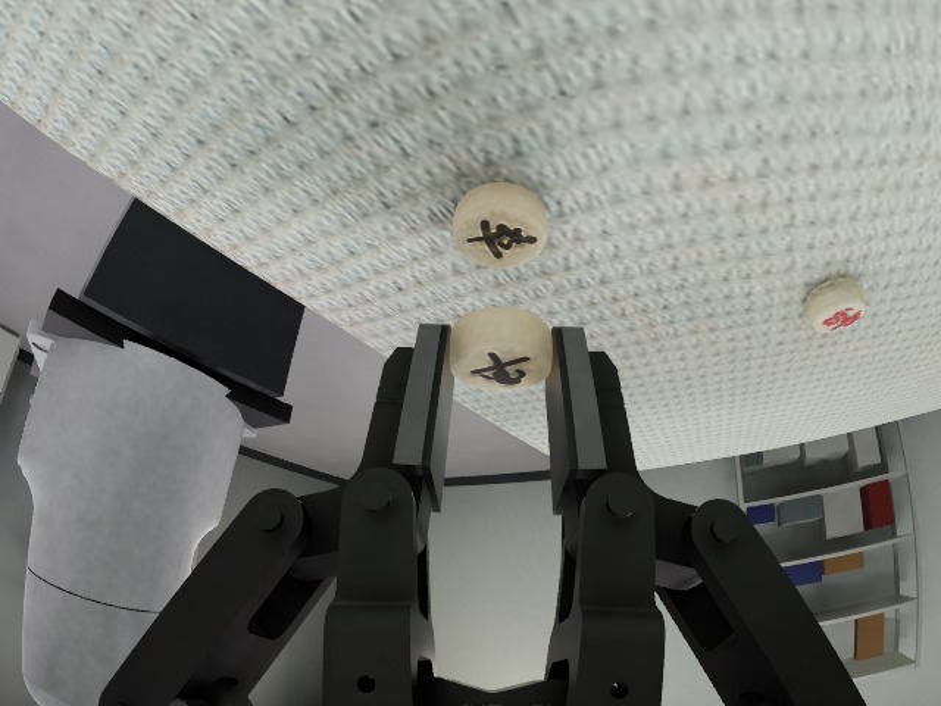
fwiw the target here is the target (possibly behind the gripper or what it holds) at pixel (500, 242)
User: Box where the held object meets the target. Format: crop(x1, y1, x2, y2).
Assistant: crop(350, 190, 580, 420)
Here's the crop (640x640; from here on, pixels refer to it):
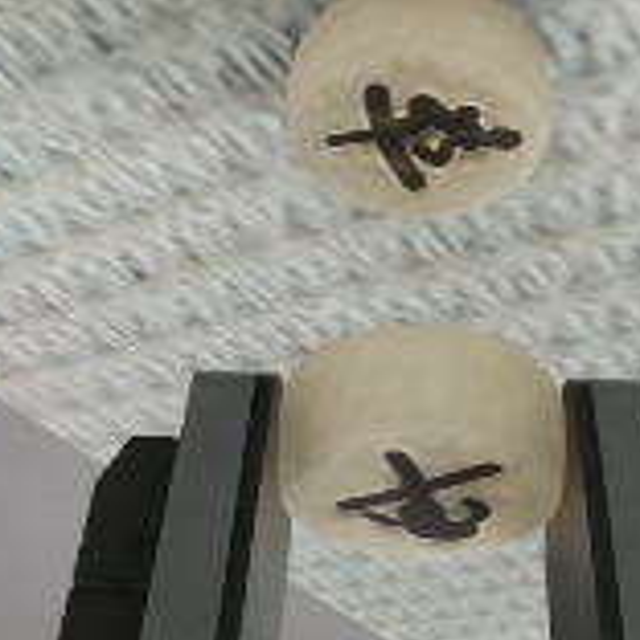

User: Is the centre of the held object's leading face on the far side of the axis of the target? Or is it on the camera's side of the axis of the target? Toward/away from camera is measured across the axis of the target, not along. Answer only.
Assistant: far side

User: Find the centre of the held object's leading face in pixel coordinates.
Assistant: (421, 393)

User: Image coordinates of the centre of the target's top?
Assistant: (419, 145)

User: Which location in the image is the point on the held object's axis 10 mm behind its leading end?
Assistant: (419, 497)

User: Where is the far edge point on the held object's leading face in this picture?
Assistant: (419, 457)

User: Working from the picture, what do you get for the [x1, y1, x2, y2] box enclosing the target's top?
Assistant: [291, 55, 546, 222]

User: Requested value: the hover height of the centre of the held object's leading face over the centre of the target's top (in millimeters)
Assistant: 23

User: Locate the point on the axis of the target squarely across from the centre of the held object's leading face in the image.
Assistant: (413, 354)

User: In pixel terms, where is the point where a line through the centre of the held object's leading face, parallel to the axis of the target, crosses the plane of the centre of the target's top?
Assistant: (425, 188)

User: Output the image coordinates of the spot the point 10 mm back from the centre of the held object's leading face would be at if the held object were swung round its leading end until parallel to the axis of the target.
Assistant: (418, 498)
